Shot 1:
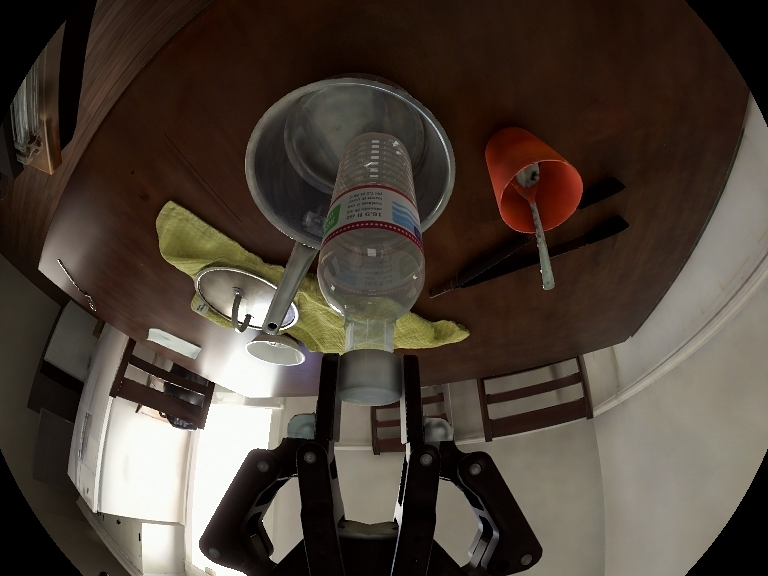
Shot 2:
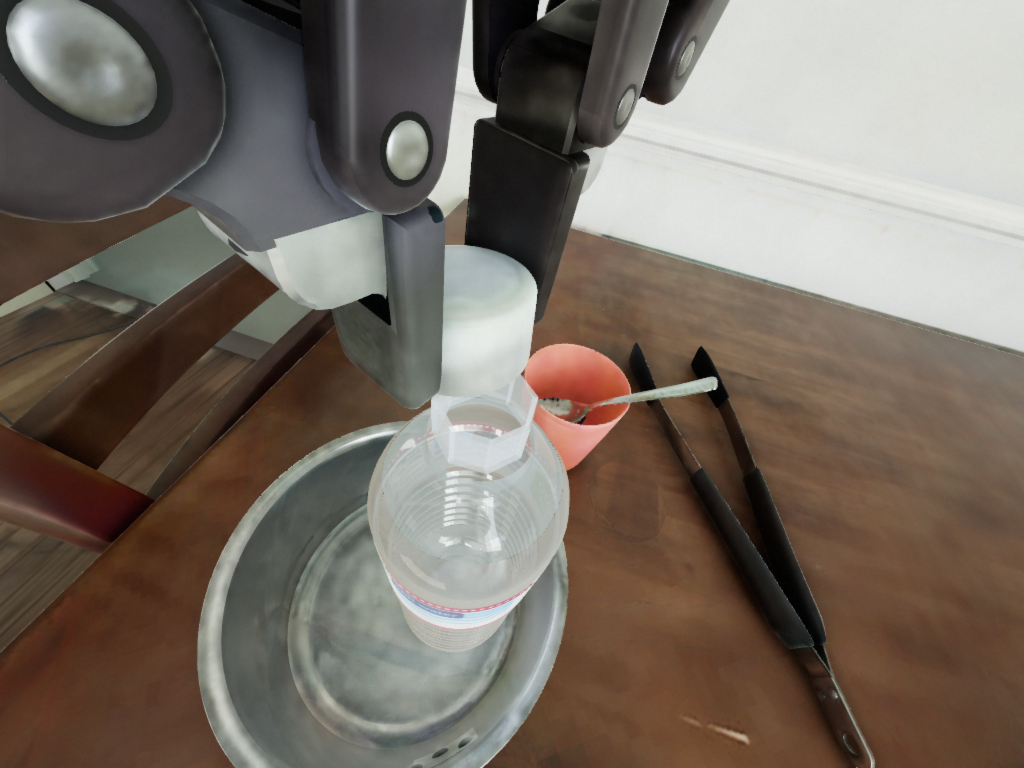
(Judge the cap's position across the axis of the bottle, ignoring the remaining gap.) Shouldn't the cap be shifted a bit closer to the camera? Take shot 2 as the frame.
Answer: Yes

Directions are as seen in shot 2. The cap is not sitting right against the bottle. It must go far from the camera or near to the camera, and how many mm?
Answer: Near to the camera, by 6 mm.

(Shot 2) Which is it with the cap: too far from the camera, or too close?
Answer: Too far from the camera, 6 mm.

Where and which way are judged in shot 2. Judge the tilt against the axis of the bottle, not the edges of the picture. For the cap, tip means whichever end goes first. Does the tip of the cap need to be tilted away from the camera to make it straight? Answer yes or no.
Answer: yes

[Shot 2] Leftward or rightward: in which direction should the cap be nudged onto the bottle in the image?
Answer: Rightward

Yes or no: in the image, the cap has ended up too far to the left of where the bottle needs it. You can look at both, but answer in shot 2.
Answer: Yes

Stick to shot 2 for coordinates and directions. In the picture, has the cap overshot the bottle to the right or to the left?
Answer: It has overshot to the left.

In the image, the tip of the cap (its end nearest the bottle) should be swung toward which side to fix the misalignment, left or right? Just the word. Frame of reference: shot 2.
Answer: left

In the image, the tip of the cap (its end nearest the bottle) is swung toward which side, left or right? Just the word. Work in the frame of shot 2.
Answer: right

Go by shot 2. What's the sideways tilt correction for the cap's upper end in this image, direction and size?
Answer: Right, 4°
